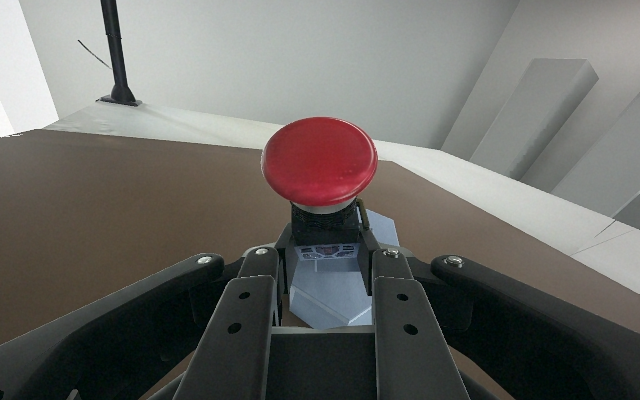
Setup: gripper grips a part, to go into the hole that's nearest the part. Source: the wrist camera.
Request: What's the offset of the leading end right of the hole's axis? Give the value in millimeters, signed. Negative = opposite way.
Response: -11
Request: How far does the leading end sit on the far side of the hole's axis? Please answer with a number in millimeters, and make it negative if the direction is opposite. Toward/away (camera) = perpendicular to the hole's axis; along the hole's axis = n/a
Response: 1
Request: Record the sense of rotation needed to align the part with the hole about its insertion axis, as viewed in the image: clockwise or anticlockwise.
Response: clockwise
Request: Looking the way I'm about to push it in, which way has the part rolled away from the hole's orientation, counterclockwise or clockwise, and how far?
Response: Counterclockwise, 2°.
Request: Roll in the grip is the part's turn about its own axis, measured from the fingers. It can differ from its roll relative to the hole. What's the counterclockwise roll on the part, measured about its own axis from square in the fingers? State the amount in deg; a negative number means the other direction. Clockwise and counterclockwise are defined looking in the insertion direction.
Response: 2
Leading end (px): (327, 242)
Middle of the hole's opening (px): (344, 248)
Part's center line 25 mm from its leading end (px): (324, 224)
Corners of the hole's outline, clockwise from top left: (314, 229), (373, 227), (380, 271), (313, 272)
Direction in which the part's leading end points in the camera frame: [0.09, 0.56, 0.82]
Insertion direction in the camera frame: [0.08, 0.58, 0.81]
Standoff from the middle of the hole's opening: 8 mm
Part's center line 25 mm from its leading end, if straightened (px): (325, 223)
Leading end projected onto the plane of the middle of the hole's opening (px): (327, 247)
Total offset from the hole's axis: 11 mm
